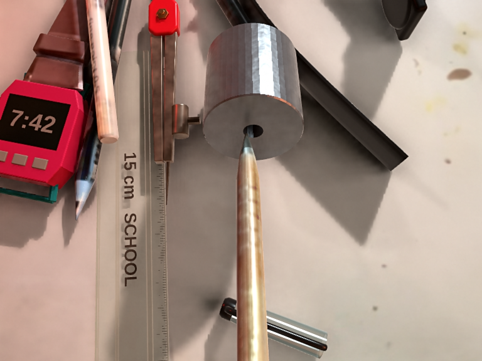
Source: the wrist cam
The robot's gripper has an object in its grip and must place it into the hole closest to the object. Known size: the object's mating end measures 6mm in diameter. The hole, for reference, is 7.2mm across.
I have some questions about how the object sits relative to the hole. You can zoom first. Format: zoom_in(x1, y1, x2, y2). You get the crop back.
zoom_in(170, 80, 300, 210)
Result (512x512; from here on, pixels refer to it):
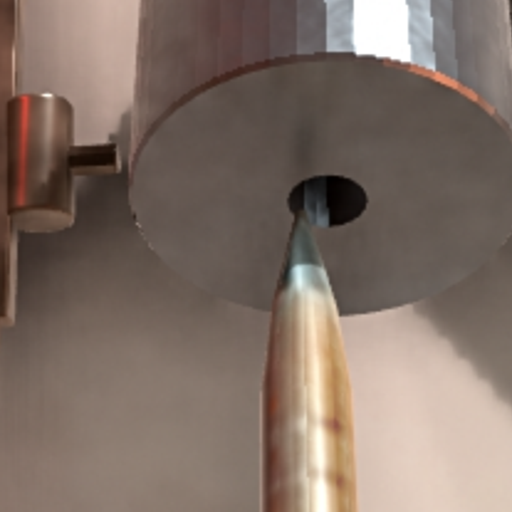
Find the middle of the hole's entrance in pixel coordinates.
[327, 201]
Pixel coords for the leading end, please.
[301, 213]
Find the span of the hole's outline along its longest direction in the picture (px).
79 px
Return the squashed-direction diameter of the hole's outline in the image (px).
51 px
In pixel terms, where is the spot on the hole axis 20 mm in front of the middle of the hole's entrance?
[331, 385]
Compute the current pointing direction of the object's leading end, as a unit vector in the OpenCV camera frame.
[-0.01, -0.75, 0.66]
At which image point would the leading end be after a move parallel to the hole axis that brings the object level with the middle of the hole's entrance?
[301, 196]
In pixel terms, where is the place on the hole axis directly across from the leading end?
[327, 218]
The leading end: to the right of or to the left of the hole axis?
Left
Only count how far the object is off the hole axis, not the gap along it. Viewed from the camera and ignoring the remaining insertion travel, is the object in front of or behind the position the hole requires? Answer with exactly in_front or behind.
in_front
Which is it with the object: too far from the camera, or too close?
Too close to the camera, 0.7 mm.
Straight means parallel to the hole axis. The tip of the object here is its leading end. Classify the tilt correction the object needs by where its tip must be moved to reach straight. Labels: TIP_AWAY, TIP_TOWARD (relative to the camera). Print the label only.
TIP_TOWARD
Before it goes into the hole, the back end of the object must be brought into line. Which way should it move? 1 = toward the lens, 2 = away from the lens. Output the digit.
2
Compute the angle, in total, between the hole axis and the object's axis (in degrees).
8.1 degrees
